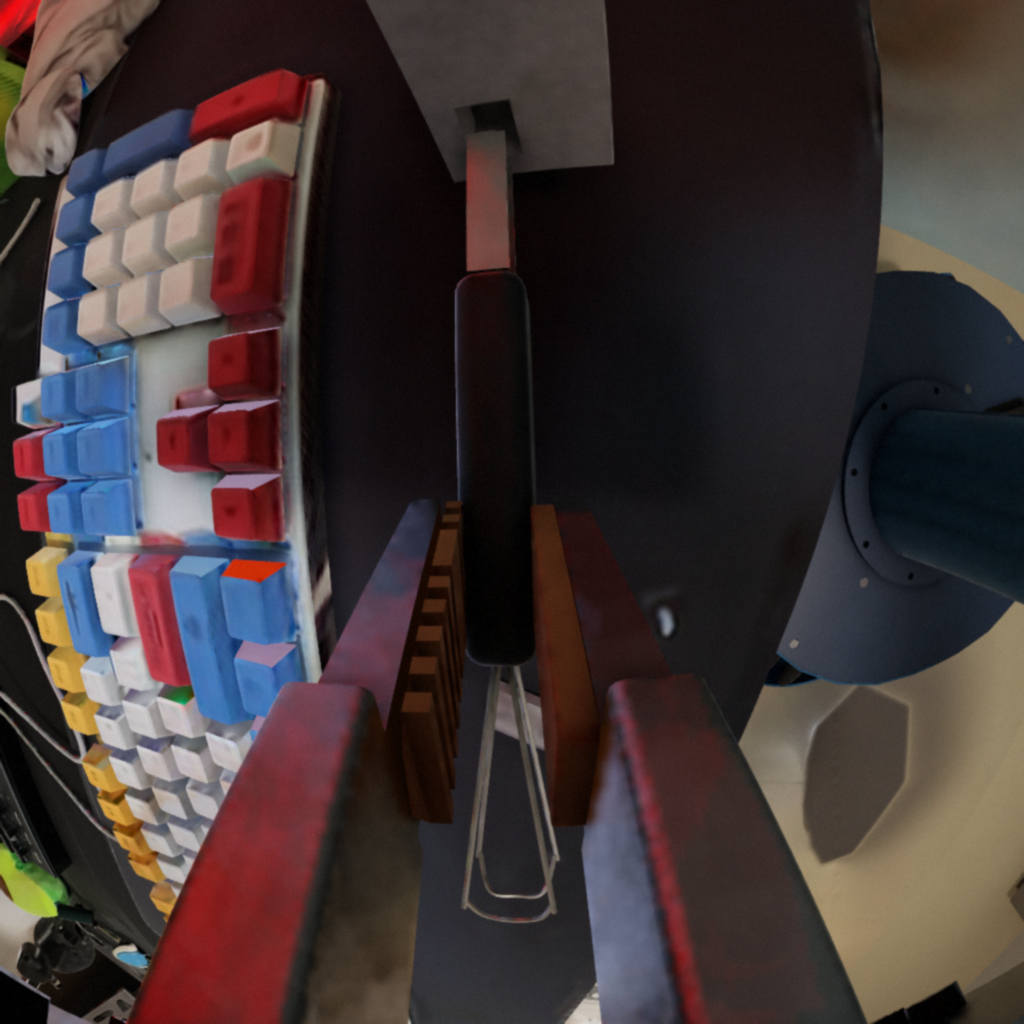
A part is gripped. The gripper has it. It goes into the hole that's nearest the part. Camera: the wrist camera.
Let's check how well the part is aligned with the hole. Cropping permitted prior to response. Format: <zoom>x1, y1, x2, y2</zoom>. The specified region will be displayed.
<zoom>330, 10, 630, 310</zoom>
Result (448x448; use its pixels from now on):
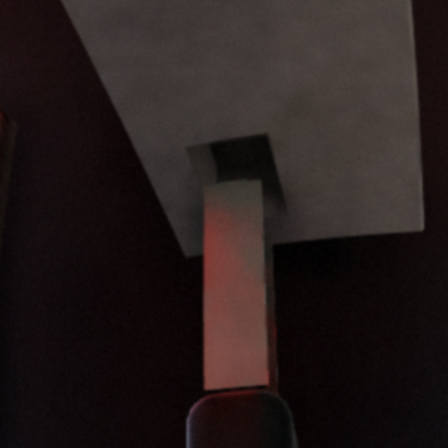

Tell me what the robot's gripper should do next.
Tilt the part's tail end 6 degrees to the near side, pivoting on its leading end. Twist it 4 degrees counterclockwise, as seen from its tail end. Move the part 2.2 mm to the near side. Then push it straight in.

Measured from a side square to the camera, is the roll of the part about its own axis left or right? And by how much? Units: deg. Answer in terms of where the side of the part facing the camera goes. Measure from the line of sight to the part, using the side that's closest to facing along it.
left, 8 degrees

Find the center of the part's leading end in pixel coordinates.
(239, 207)

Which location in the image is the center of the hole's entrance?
(239, 181)

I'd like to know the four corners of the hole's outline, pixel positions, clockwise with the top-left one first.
(184, 147), (267, 133), (288, 214), (215, 225)

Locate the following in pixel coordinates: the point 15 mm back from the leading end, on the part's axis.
(241, 313)

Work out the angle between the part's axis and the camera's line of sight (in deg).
51 degrees

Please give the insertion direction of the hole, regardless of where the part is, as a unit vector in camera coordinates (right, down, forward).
[-0.02, -1.00, 0.09]

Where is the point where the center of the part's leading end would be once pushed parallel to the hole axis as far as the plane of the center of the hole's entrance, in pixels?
(239, 194)
